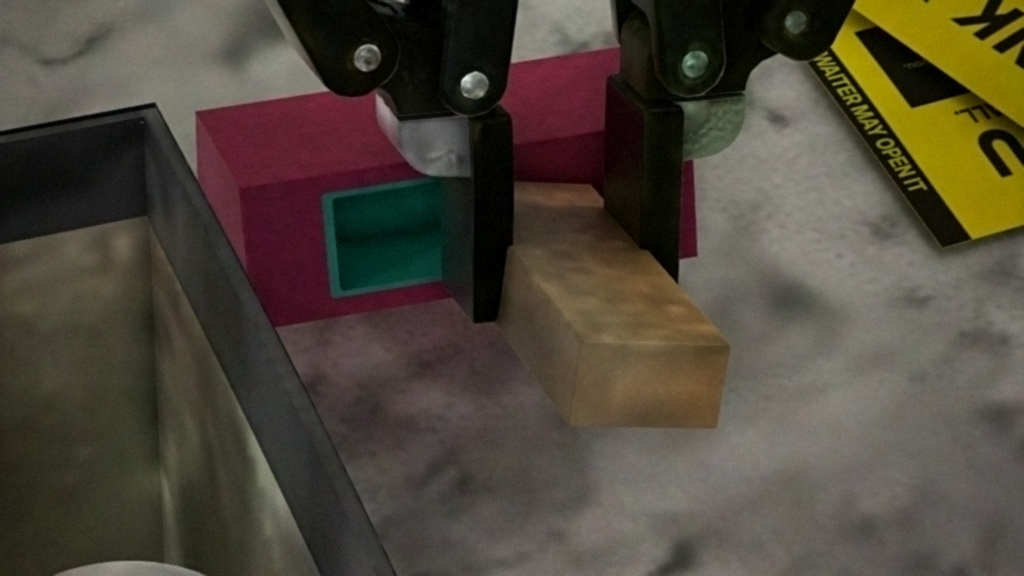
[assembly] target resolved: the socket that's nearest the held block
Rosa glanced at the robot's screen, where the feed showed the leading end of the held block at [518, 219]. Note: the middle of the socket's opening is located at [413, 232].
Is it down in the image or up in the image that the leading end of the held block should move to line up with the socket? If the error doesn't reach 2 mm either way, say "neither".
neither
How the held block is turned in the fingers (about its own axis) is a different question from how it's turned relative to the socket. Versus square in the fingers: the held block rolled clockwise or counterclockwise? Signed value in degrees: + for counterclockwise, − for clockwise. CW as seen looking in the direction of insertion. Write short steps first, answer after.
Across its leading end, its midline runs from [450, 217] to [585, 222]
Square in the fingers, that would run from [450, 225] to [586, 213]
So it's rolled about 8° clockwise
Answer: -8
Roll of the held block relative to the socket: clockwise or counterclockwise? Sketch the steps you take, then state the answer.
Across its leading end, its midline runs from [450, 217] to [585, 222]
Matched to the socket, that would run from [450, 230] to [586, 208]
So it's rolled about 12° clockwise
Answer: clockwise
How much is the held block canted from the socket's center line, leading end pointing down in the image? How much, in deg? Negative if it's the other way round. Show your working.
Leading end at [518, 219]
50 mm back along its center line: [602, 325]
If it were straight, that would be at [600, 323]
The difference has a component of 2.5 px down in the image
At about 5.61 px/mm, that's 2.5 / 5.61 = 0.4 mm
Its back end leans asin(0.4 / 50) = 0° that way
Answer: 0
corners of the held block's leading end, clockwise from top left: [456, 178], [591, 183], [579, 260], [445, 255]
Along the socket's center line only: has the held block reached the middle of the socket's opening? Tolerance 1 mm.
yes
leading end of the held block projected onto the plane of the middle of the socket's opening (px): [517, 218]
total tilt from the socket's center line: 1°
